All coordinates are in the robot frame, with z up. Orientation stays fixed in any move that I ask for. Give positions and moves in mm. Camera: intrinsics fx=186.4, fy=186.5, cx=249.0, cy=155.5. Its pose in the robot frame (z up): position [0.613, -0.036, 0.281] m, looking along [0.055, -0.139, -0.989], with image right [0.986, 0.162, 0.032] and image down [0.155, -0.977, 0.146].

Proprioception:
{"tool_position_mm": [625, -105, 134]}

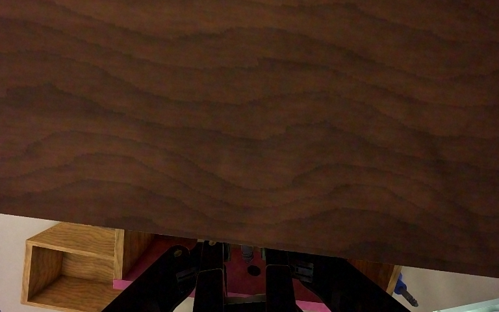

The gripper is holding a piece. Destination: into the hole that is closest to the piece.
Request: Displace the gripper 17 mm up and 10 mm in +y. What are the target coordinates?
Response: [625, -95, 151]
